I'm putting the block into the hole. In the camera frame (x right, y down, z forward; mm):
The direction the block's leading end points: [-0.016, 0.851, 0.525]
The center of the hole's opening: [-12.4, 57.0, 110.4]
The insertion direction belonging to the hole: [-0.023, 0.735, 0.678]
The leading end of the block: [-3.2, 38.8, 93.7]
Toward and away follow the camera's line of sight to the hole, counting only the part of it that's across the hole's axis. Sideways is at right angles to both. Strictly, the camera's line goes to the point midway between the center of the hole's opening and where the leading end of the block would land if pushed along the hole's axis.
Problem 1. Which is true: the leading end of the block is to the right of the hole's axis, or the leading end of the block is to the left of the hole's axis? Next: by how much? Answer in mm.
Right, 8.6 mm

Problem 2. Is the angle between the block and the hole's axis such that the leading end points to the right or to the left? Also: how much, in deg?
Left, 1 degree

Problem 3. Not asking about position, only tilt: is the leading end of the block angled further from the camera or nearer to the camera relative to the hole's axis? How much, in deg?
Nearer, 11 degrees
